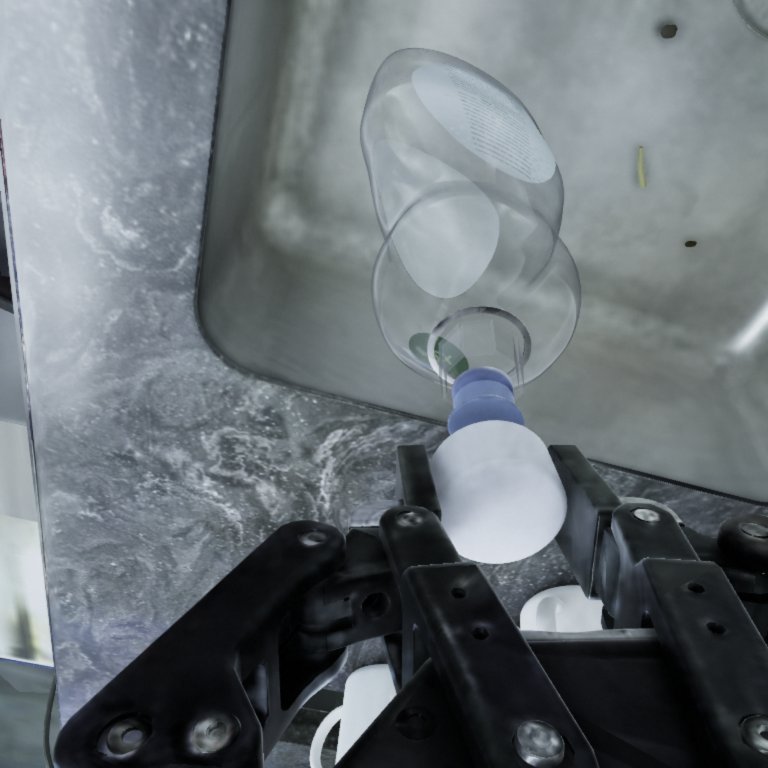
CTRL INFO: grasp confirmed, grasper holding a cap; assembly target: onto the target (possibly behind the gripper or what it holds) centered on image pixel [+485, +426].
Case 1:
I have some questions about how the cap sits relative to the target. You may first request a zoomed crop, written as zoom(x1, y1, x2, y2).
zoom(360, 350, 610, 600)
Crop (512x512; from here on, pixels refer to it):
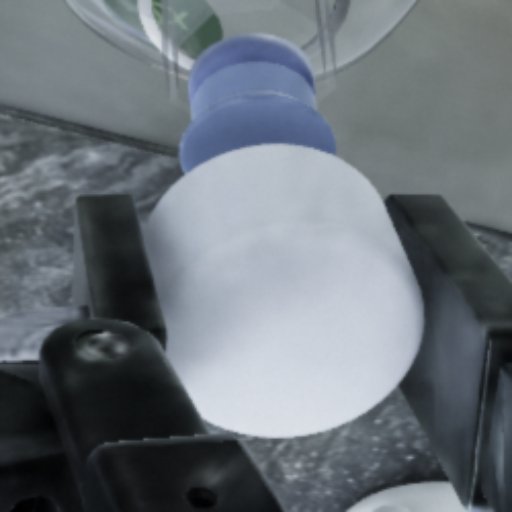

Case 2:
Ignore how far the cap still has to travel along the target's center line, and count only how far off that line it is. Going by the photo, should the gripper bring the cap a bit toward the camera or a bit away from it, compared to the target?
A bit toward the camera, 4.0 mm.

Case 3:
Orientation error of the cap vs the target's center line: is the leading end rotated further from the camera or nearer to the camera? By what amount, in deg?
13° further

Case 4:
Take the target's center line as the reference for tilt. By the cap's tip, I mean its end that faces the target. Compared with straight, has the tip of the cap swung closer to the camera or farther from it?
farther

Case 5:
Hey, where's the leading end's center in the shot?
(264, 250)

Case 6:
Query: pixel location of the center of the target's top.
(257, 156)

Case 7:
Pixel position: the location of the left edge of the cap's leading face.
(140, 268)

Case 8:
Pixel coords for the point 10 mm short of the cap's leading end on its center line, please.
(279, 299)

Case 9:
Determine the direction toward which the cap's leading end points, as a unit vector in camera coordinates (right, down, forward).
[-0.03, -0.46, 0.89]

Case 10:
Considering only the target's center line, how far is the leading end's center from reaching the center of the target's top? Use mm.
12.9 mm

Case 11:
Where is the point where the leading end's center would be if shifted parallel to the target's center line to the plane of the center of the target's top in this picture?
(258, 177)

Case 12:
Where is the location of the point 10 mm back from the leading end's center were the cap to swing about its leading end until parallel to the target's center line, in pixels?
(270, 313)
